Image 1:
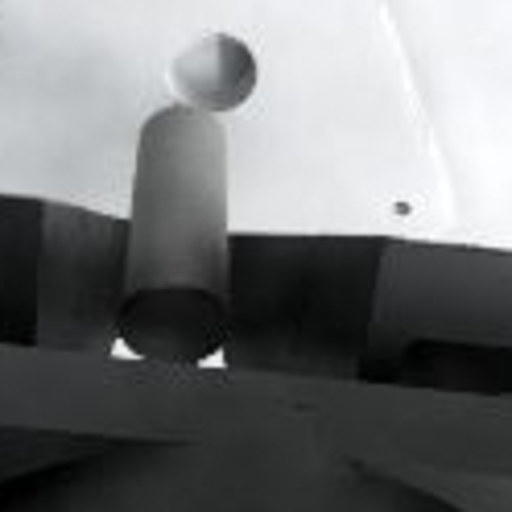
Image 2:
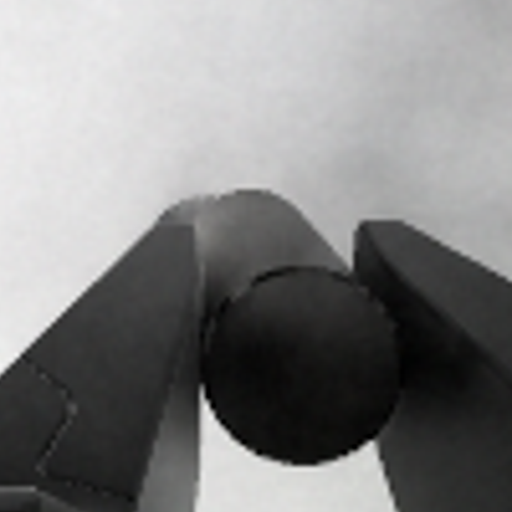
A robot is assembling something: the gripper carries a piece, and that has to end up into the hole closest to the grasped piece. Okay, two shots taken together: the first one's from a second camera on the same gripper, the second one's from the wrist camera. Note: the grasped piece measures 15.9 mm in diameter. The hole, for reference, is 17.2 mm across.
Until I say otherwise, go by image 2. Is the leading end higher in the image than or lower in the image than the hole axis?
higher
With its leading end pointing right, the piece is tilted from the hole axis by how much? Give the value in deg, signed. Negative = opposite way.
-1
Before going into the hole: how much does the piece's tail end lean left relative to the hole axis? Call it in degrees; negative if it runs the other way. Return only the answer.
-1
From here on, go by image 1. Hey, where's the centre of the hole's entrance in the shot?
(211, 74)
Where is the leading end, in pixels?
(183, 142)
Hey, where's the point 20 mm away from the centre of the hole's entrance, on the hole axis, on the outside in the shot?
(212, 129)
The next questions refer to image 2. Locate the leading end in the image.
(249, 253)
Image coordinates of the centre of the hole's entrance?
(207, 258)
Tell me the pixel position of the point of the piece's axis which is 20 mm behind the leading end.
(265, 288)
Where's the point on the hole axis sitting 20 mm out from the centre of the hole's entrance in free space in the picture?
(211, 289)
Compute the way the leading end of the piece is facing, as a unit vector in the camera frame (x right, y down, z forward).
[0.07, -0.05, 1.00]
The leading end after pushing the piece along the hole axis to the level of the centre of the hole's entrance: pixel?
(240, 229)
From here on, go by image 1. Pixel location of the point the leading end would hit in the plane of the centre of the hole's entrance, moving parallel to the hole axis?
(184, 90)
